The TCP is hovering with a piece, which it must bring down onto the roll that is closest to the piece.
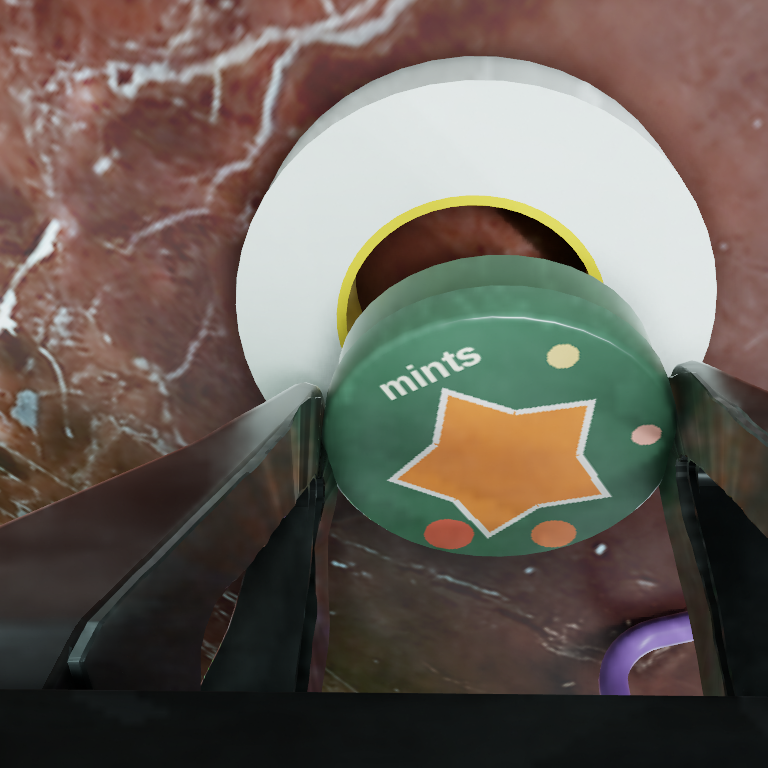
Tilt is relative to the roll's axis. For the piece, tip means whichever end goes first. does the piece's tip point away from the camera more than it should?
no
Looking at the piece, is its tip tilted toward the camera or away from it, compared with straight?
toward
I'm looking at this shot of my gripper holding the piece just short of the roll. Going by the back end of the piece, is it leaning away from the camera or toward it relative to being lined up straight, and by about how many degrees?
Away from the camera, 11°
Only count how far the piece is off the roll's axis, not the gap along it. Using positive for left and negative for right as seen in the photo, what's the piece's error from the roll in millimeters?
-2.9 mm
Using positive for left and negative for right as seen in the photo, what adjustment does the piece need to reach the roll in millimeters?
+2.9 mm
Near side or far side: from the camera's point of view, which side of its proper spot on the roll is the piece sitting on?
Far side
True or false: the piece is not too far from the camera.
False
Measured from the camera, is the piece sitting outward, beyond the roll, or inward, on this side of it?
Outward
